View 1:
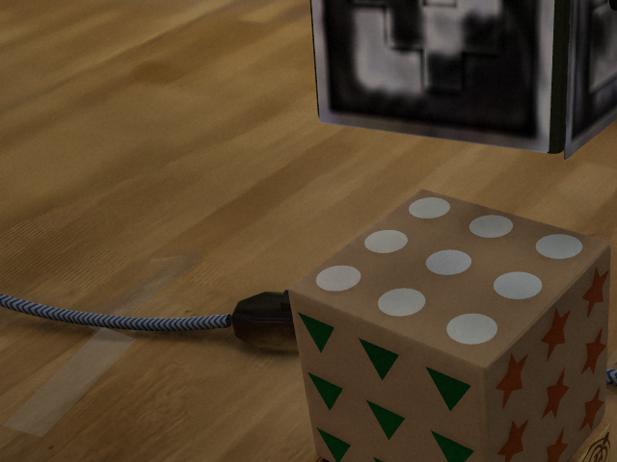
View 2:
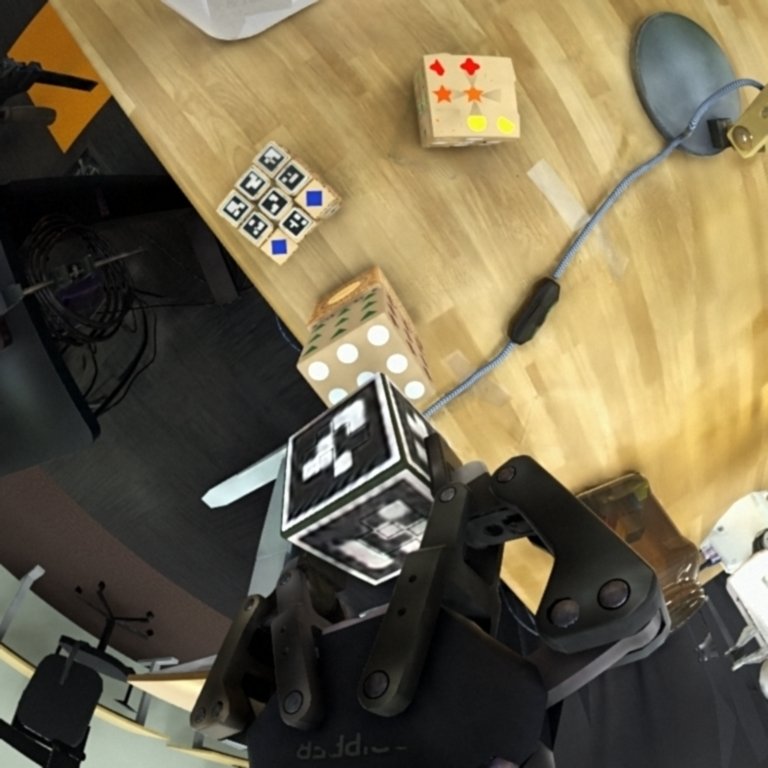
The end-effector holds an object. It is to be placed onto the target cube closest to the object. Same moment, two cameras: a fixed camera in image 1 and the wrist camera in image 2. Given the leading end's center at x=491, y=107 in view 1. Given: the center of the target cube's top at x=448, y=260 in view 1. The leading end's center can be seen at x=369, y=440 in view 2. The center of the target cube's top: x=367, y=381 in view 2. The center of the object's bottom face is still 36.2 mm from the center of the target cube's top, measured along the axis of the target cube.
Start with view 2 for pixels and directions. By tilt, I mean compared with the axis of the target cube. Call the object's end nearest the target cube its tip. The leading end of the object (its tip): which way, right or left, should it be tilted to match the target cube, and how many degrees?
Right, 5.4°

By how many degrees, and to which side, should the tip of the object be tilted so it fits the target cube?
5.4° to the right

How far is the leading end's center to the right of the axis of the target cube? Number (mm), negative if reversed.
0.5

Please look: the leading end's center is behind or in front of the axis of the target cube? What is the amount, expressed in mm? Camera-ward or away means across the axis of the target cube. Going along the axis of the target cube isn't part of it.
behind, 12.3 mm

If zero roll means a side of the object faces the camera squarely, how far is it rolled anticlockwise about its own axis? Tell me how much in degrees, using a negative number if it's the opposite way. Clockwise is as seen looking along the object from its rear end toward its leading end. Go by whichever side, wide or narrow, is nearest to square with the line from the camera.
31.9

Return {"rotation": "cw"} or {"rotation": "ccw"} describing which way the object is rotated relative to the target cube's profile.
{"rotation": "ccw"}

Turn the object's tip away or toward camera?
away

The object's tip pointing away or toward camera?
toward
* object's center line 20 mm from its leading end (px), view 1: x=491, y=16
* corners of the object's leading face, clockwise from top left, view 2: x=286, y=437, x=381, y=368, x=448, y=441, x=361, y=495
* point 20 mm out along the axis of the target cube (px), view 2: x=367, y=400
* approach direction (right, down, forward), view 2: [-0.04, -0.47, 0.88]
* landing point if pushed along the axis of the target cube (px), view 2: x=368, y=401
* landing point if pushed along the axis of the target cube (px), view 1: x=495, y=246
